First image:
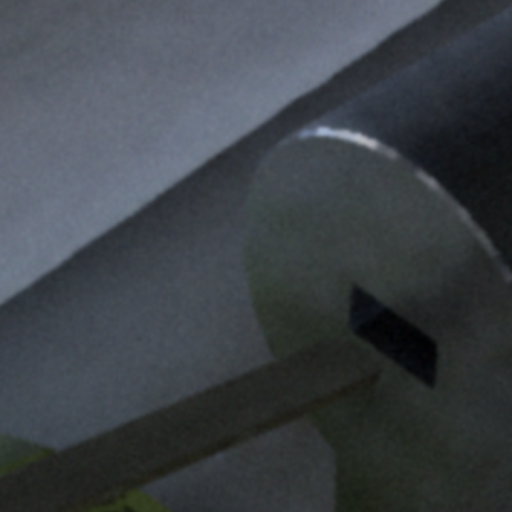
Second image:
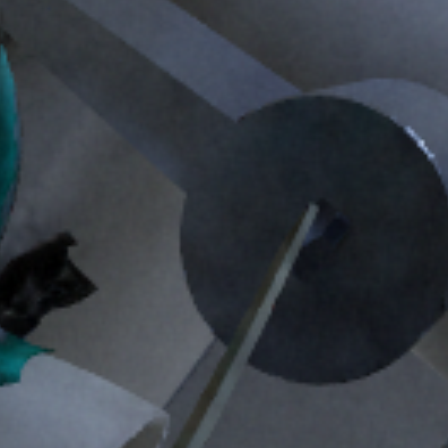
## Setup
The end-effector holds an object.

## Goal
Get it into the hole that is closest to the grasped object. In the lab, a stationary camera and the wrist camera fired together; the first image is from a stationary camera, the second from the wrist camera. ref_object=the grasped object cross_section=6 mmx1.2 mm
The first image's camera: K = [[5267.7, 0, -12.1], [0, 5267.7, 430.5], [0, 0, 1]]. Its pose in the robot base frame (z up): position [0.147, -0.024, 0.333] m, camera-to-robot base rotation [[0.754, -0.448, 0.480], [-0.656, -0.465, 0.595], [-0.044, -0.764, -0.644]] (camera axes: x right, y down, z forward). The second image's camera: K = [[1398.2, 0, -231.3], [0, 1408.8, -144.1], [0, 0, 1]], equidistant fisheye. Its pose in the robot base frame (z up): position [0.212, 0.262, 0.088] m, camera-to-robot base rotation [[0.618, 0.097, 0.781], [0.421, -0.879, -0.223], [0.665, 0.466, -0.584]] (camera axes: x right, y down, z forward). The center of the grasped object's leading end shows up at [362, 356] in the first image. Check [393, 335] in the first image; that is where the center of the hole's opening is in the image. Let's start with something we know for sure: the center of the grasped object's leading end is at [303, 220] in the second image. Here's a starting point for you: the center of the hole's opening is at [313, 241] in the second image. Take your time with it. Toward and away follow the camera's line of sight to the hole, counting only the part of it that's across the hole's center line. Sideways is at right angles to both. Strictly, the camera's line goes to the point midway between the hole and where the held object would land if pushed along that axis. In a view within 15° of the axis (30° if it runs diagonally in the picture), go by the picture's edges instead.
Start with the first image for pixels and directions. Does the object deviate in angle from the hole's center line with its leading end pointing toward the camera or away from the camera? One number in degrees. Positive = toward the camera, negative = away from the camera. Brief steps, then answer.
If it were straight, the object would be seen about 57° from end-on
It's seen about 48° from end-on
Its back end leans 57 - 48 = 9° toward the camera, so its leading end points away from the camera
Answer: -9

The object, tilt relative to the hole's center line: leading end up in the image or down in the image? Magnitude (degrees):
down, 6°

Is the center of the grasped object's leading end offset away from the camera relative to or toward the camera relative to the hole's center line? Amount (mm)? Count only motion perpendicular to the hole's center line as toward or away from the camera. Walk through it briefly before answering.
The first image: leading end at [362, 356], hole at [393, 335]
The second image: leading end at [303, 220], hole at [313, 241]
Let g be the gap along the axis, d the offset away from the first image's camera, and s the offset downward in the first image
s ≈ 0.1 mm
In the first image it looks 3.0 mm out along the axis: 0.84 g + 0.54 d = 3.0
In the second image it looks -3.0 mm across the axis (down is positive): -0.98 d - 0.22 s = -3.0
Solving: g = 1.6 mm, d = 3.0 mm
Answer: away, 3.0 mm
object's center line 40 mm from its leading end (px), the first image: [9, 507]
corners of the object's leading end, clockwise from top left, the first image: [339, 332], [389, 368], [386, 380], [336, 344]
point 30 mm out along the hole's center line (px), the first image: [119, 503]
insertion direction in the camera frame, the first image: [0.75, -0.45, 0.48]
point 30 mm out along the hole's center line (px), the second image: [234, 284]
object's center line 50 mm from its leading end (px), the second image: [227, 371]
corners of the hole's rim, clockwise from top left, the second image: [320, 197], [352, 222], [306, 285], [275, 260]
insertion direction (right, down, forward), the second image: [0.62, 0.10, 0.78]
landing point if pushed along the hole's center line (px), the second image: [306, 218]
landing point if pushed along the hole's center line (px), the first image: [376, 347]

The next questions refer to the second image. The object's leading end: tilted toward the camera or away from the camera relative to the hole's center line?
away

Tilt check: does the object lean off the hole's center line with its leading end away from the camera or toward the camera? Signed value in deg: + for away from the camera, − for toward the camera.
4
